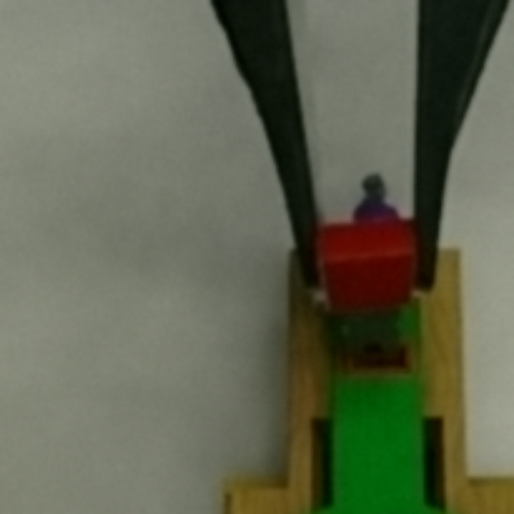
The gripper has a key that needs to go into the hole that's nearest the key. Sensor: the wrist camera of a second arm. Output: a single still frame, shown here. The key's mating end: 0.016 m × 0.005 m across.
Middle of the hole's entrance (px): [376, 357]
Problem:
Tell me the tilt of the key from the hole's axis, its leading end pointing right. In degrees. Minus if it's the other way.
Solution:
1.0
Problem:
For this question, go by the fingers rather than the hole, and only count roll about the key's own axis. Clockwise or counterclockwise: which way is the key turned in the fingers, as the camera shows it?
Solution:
counterclockwise
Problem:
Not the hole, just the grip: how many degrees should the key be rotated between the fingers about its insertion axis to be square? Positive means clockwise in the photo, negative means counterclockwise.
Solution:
5.2°
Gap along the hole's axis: 2.2 mm
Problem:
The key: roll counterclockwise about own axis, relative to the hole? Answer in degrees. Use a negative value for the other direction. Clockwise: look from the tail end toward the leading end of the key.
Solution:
4.6
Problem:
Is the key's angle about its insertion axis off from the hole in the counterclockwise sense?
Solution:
Yes.
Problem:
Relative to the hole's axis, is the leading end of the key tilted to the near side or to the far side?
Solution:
Near side
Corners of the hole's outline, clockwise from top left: [348, 347], [404, 347], [404, 367], [348, 368]
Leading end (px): [373, 354]
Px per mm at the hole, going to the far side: 3.1
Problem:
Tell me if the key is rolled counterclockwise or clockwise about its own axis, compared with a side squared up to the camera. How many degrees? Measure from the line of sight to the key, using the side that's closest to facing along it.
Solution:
Counterclockwise, 1.6 deg
